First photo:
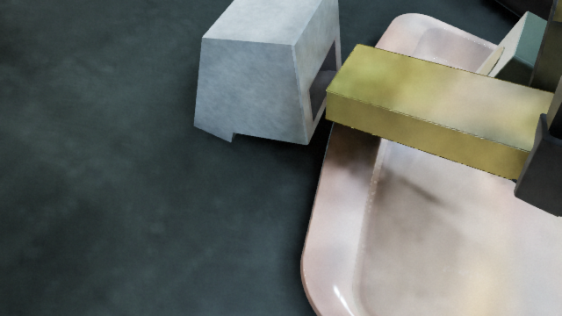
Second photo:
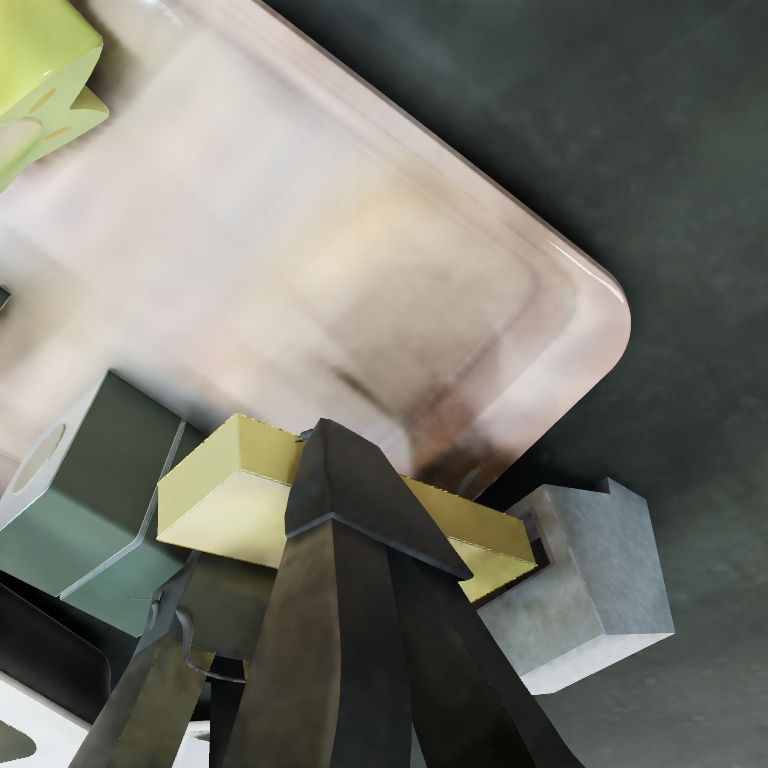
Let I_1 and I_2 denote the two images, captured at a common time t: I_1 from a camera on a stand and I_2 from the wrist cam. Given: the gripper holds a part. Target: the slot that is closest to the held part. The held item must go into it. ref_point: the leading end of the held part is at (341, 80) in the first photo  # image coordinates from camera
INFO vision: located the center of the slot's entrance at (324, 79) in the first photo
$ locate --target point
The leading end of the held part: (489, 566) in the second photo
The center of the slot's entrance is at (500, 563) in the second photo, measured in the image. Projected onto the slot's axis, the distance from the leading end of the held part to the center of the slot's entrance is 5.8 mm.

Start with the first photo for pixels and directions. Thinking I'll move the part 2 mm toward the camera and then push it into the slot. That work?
Not yet. That move goes the wrong way. Tilt the part's rear end 9° up in the image, pivoting on its leading end. Move the part 2 mm away from the camera. Then slide it straight in.
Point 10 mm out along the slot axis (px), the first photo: (355, 83)
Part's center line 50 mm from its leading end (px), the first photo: (519, 131)
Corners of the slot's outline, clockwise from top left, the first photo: (334, 39), (336, 71), (313, 122), (309, 89)
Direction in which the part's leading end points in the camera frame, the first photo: [-0.88, -0.33, 0.33]
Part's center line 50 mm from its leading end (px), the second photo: (318, 514)
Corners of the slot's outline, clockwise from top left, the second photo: (456, 562), (529, 512), (550, 563), (473, 612)
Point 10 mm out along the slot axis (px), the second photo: (470, 561)
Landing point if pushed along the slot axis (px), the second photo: (507, 567)
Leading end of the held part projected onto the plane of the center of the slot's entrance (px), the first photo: (322, 78)
